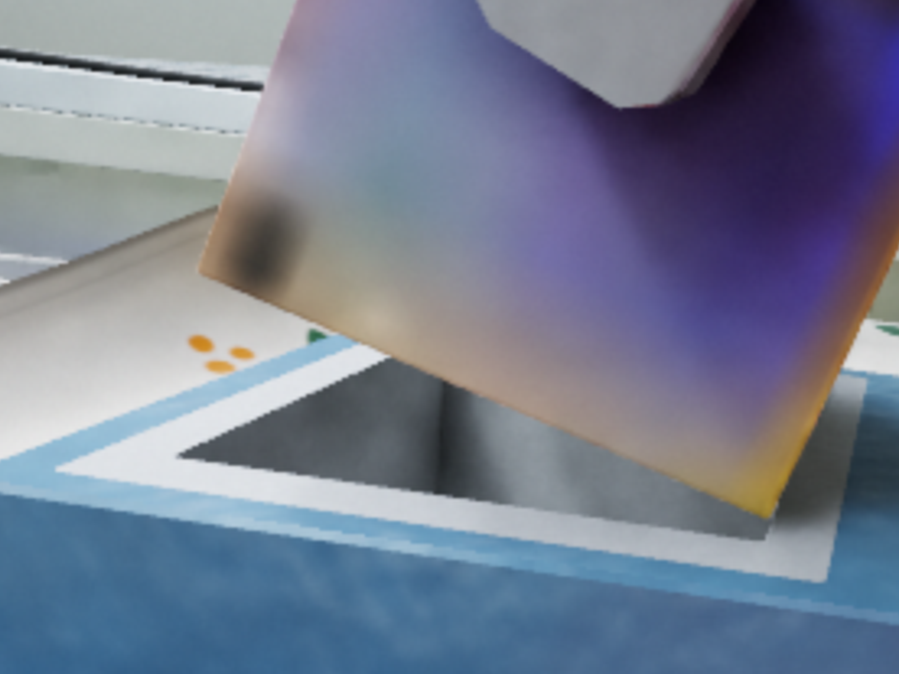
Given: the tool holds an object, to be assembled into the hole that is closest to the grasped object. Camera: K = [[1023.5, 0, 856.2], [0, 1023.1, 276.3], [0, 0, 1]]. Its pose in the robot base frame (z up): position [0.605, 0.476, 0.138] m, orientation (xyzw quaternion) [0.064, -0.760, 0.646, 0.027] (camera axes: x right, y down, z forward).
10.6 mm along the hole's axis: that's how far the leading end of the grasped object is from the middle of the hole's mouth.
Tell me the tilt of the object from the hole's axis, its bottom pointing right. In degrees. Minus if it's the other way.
-17
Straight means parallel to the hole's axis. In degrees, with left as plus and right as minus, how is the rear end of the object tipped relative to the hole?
-17°
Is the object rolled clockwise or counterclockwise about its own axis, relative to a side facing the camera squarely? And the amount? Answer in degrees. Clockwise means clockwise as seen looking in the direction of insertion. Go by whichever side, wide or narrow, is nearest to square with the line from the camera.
9° clockwise
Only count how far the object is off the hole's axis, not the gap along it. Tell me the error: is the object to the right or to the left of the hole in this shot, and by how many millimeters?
To the left, 1 millimeter
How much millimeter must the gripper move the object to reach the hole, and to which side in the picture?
1 mm to the right
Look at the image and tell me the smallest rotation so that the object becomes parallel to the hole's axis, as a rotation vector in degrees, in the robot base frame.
[-1, 18, 0]
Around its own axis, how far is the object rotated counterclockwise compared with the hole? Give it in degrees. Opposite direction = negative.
5
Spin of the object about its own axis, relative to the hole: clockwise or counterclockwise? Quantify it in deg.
5° counterclockwise
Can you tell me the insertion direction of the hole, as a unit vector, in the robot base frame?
[0.00, 0.00, -1.00]
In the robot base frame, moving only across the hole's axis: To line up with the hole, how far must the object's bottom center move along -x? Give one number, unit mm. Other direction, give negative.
0
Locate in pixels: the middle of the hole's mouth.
x=567, y=412
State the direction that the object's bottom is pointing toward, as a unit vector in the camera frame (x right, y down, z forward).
[-0.42, 0.89, 0.15]
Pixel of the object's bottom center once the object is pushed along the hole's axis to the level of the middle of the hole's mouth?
x=561, y=414
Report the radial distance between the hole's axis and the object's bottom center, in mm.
1
